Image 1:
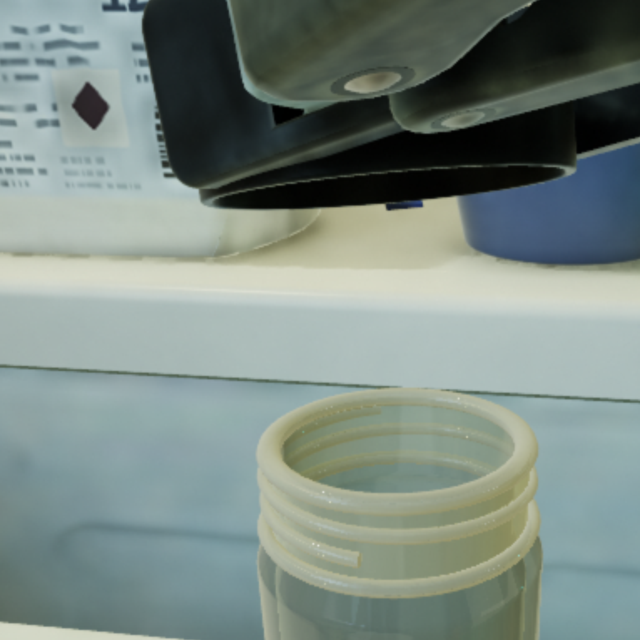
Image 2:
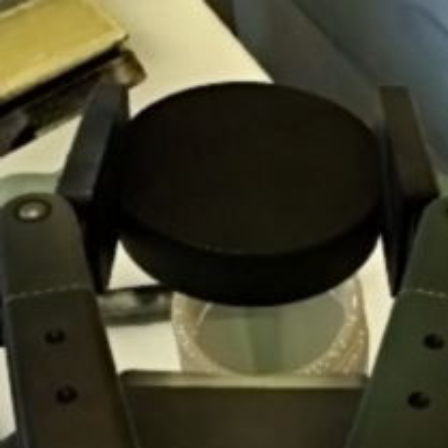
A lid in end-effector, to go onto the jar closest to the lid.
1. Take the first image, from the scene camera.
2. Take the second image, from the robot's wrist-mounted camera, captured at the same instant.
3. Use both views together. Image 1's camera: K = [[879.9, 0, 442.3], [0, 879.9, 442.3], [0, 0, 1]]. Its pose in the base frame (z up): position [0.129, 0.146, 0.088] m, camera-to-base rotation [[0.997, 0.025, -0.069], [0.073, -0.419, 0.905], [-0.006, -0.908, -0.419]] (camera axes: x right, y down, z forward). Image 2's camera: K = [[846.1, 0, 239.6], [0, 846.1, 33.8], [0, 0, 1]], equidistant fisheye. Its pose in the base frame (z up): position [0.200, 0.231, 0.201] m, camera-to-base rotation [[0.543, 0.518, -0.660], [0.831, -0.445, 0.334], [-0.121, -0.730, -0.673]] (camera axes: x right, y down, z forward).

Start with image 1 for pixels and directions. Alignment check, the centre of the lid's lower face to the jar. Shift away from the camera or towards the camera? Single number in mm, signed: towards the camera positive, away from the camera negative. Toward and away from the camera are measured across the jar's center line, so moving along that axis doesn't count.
0

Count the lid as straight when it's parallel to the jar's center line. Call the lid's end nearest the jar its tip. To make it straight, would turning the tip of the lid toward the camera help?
No

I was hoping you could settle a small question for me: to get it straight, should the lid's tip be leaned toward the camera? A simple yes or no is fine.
No

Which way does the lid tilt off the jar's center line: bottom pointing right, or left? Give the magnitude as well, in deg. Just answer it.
4° right

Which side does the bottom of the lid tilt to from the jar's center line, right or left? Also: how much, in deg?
4° right
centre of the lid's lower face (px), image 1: (391, 190)
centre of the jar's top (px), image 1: (398, 434)
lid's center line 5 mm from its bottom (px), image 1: (387, 153)
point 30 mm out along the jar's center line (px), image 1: (392, 241)
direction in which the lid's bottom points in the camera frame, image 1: [0.09, 0.98, 0.20]
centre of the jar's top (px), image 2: (265, 302)
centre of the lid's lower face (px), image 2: (247, 209)
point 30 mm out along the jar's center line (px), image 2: (251, 229)
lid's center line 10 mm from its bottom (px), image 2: (248, 169)
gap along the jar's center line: 37 mm
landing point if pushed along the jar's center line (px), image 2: (266, 302)
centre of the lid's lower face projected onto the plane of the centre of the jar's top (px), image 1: (398, 434)
